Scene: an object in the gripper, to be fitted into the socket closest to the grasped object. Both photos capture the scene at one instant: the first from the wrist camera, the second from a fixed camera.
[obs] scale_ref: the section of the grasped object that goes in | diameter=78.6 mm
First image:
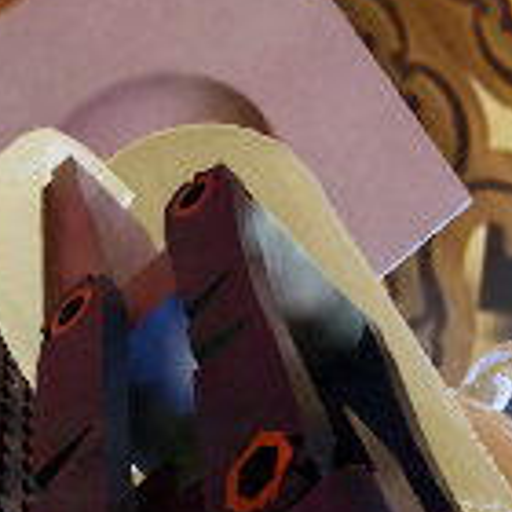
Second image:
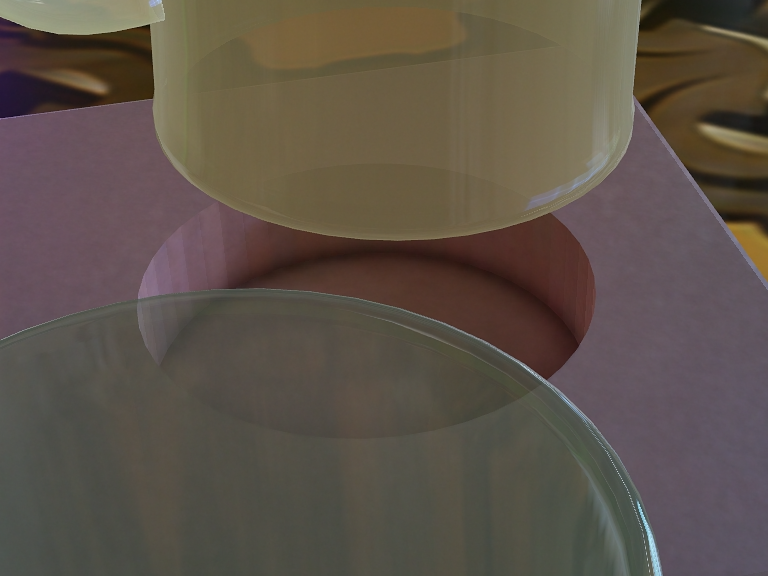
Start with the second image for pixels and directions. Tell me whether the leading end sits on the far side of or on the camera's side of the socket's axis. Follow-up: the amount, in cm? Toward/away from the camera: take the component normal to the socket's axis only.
far side, 0.33 cm

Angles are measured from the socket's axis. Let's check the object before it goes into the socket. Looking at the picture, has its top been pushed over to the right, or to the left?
Right

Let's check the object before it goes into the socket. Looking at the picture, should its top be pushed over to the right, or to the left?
Left
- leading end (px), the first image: [195, 263]
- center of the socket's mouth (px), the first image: [161, 201]
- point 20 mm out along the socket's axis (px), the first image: [169, 229]
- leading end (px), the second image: [393, 108]
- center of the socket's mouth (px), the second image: [366, 283]
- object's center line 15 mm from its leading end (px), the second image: [394, 26]
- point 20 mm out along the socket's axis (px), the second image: [361, 189]
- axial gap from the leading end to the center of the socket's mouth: 3.35 cm
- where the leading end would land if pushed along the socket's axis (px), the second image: [398, 271]
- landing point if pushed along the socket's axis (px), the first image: [179, 212]

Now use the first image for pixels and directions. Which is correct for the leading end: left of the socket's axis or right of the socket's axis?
right

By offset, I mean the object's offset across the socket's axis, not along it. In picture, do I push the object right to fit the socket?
No
